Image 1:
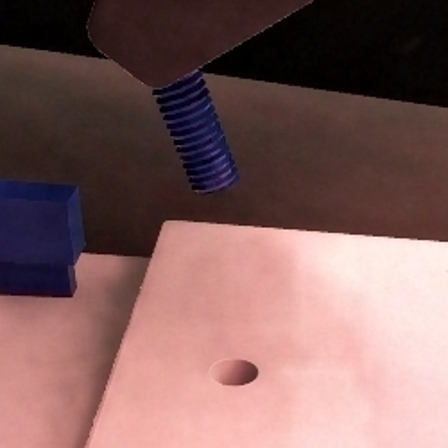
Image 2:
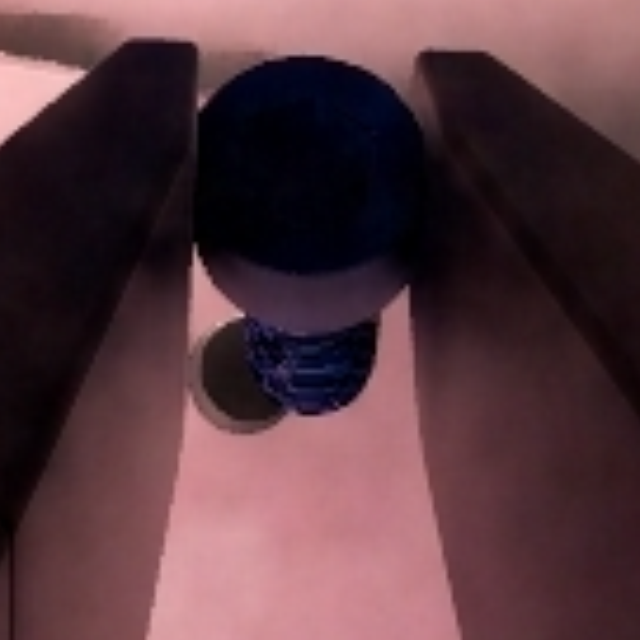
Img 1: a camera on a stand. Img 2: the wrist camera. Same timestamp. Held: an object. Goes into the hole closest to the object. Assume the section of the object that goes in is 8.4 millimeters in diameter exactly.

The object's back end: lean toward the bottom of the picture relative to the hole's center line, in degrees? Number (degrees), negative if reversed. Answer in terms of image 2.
-22
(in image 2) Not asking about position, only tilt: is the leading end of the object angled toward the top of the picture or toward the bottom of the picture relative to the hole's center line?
Down
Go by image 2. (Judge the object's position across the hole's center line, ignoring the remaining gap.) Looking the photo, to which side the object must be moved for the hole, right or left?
Left
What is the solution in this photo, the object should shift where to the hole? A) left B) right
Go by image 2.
A
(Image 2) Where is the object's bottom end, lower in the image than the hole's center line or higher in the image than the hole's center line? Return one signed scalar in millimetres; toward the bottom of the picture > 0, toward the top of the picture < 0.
-2.7
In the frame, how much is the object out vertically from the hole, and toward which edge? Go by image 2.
2.7 mm, toward the top edge
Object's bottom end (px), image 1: (216, 183)
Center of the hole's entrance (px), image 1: (234, 371)
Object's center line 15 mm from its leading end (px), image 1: (179, 93)
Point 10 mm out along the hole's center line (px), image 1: (235, 327)
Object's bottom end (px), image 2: (310, 352)
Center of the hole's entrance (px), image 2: (243, 375)
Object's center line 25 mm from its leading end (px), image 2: (309, 181)
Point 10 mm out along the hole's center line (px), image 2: (237, 380)
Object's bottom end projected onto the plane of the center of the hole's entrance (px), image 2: (315, 340)
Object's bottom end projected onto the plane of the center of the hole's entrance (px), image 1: (216, 355)
